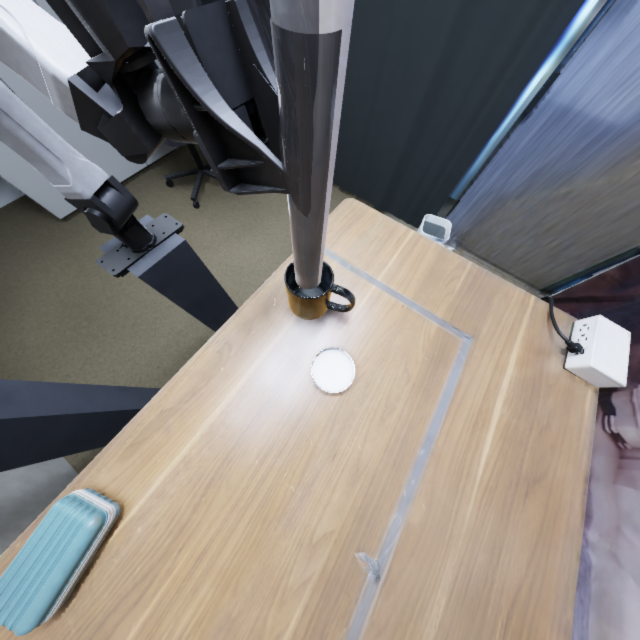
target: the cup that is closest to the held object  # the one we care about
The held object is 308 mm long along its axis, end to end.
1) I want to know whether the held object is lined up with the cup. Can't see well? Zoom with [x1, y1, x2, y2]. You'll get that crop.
[210, 180, 370, 340]
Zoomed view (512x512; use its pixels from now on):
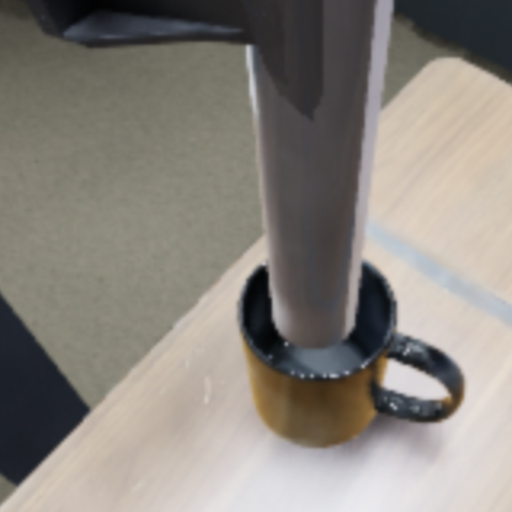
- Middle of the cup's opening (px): (318, 308)
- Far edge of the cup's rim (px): (319, 247)
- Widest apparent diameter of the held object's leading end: 81 px
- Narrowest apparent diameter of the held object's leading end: 69 px
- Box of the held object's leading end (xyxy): [273, 281, 355, 350]
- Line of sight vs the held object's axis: 33.2°
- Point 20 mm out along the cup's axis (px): (318, 287)
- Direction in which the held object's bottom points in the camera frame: [-0.06, 0.36, 0.93]
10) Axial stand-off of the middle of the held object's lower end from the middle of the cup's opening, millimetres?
Unclear from this far: about 0 to 22 mm. A closer look would settle it.
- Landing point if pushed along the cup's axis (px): (314, 318)
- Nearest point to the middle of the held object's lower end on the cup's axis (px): (318, 305)
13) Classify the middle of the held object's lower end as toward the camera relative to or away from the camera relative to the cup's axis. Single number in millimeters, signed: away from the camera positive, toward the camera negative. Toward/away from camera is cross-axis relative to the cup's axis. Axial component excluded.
-6.5
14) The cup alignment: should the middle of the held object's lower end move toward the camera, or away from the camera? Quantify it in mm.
Away, 6.5 mm
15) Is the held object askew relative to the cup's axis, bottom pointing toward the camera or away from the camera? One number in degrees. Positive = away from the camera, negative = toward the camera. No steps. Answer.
-0.1
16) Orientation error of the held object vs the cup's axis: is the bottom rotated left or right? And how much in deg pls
0.0°
